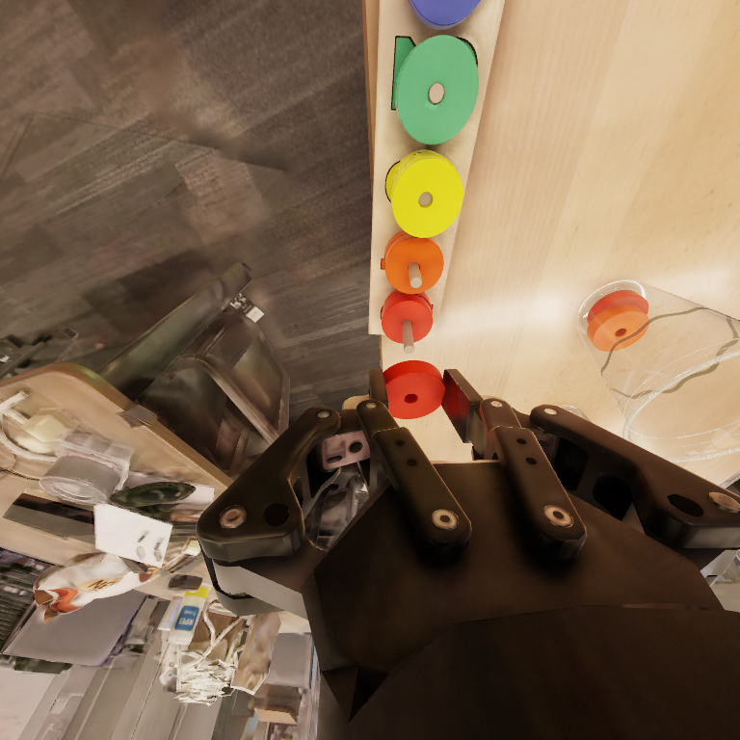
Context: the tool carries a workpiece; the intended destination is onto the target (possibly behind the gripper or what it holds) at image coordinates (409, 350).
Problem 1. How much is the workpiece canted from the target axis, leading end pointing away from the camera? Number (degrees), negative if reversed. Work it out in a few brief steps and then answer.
Leading end at (409, 384)
10 mm back along its center line: (412, 397)
If it were straight, that would be at (410, 397)
The difference has a component of 0.4 px away from the camera
At about 1.29 px/mm, that's 0.4 / 1.29 = 0.3 mm
Its rear end leans asin(0.3 / 10) = 2° that way, so its leading end points towards the camera
Final answer: -2
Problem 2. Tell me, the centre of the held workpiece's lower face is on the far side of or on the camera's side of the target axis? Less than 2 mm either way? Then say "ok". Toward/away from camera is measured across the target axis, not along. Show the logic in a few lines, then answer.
Leading end at (409, 384), target at (409, 350)
Gap along the axis ≈ 32.8 mm
Pushed straight on, it lands at (405, 349)
Its miss has a component of 1.1 px towards the camera
Scale that way ≈ 1.23 px/mm
Offset = 1.1 / 1.23 = 0.9 mm
Final answer: ok
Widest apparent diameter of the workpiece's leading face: 66 px
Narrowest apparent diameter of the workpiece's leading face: 46 px
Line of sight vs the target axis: 38 degrees
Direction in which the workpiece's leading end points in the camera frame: [-0.06, -0.67, 0.74]
